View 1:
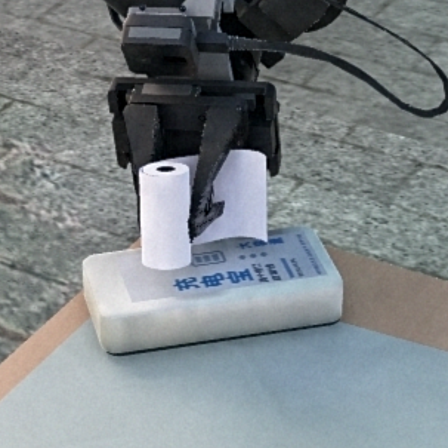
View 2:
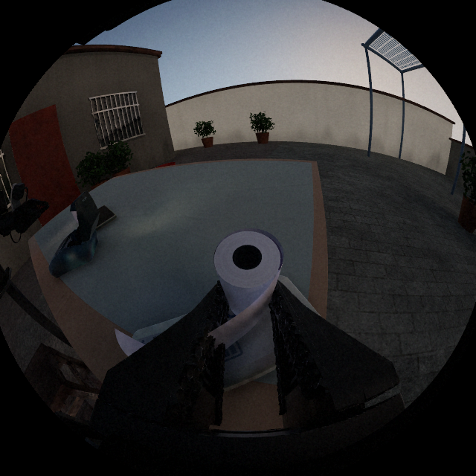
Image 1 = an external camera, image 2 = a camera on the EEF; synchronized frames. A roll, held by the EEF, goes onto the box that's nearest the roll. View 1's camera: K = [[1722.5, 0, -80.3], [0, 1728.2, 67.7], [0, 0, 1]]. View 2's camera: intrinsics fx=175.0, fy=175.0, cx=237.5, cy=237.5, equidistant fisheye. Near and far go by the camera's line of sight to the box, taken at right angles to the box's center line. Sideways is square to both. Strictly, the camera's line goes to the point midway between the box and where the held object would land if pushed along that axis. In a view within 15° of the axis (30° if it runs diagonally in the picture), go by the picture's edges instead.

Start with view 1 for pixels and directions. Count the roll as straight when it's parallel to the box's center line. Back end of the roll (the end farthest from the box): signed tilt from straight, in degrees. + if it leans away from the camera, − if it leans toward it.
14°
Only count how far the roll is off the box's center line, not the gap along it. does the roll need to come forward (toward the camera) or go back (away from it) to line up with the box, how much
back, 2.2 mm
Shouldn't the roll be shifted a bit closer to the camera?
No
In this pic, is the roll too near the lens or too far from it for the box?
Too near
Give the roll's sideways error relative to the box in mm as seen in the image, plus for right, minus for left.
-5.3 mm
